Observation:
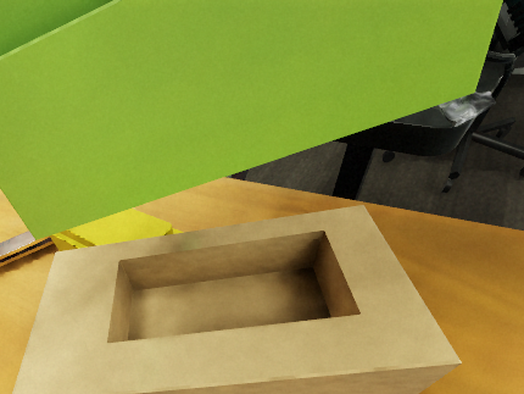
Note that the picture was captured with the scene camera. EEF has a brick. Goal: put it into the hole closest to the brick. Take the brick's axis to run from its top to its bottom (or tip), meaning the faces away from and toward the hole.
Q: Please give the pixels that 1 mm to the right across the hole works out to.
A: 3.5

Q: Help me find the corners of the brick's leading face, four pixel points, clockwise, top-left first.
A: (83, 186), (362, 86), (478, 94), (35, 240)

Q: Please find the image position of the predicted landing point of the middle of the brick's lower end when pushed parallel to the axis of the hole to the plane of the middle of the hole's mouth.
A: (221, 284)

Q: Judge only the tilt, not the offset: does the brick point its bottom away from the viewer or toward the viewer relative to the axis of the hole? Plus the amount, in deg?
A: toward, 14°

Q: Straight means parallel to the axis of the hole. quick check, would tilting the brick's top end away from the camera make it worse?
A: yes

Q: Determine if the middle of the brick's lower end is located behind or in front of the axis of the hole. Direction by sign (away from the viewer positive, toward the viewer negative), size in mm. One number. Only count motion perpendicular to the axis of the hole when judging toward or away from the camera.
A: -0.4

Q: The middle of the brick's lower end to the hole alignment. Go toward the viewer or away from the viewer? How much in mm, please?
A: away, 0.4 mm

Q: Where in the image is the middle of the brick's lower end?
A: (214, 155)

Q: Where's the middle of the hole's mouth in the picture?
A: (222, 283)

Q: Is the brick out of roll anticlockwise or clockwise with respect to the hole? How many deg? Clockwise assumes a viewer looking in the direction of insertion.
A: anticlockwise, 2°

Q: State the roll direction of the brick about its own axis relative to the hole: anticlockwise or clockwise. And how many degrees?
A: anticlockwise, 2°

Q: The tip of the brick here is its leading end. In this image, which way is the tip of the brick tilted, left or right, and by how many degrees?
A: Right, 9 degrees

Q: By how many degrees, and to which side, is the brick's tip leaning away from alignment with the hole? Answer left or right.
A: 9 degrees, right

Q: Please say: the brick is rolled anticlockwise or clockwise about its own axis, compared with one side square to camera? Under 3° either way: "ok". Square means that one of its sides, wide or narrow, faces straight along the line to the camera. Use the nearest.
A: ok

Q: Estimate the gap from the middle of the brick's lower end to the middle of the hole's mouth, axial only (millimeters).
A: 33.3 mm
